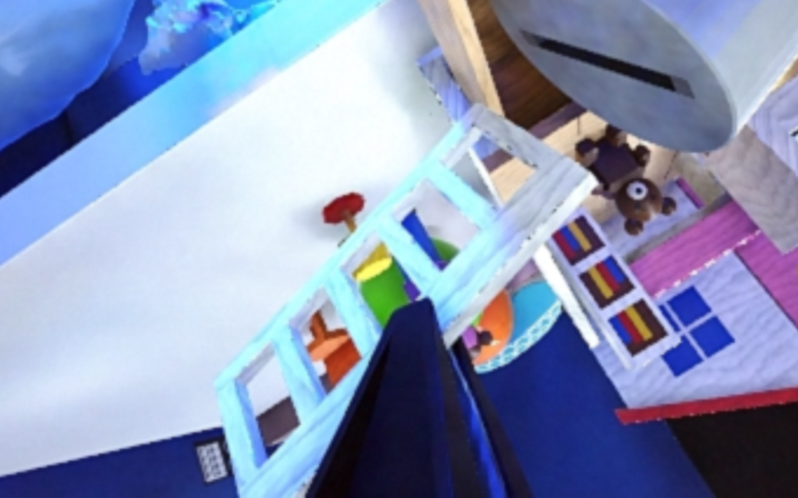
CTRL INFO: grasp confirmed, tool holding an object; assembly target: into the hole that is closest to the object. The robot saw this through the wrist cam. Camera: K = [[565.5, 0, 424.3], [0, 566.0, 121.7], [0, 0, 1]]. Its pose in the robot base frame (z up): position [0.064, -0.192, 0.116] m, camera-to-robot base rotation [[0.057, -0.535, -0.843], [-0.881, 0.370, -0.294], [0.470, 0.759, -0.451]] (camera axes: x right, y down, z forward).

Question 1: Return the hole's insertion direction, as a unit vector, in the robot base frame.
[0.33, -0.89, -0.31]
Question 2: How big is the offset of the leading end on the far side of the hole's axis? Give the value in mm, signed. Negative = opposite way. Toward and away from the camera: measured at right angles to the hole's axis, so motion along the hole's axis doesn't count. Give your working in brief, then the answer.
Leading end at (531, 137), hole at (595, 59)
Gap along the axis ≈ 26.2 mm
Pushed straight in, it lands at (595, 60)
Its miss has a component of 0.1 px further from the camera
Scale that way ≈ 1.57 px/mm
Offset = 0.1 / 1.57 = 0.1 mm
Final answer: +0.1
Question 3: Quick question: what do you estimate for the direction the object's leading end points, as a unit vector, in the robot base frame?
[0.36, -0.90, -0.26]
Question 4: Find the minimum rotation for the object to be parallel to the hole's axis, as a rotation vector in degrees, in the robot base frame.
[3, 2, -2]
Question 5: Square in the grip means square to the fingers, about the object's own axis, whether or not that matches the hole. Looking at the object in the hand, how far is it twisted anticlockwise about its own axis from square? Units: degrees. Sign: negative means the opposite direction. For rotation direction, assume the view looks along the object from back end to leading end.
+2
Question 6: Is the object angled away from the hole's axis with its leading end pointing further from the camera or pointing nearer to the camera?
nearer
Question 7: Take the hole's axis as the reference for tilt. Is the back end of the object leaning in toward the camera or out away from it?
away
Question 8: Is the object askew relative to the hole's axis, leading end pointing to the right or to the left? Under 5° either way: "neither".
neither
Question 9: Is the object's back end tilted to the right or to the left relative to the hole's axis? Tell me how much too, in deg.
3° left
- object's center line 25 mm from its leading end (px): (462, 210)
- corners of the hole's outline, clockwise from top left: (530, 33), (669, 76), (676, 92), (538, 46)
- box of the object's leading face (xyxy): [477, 100, 599, 183]
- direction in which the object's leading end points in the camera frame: [0.69, -0.72, 0.07]
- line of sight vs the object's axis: 80°
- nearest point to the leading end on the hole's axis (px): (530, 136)
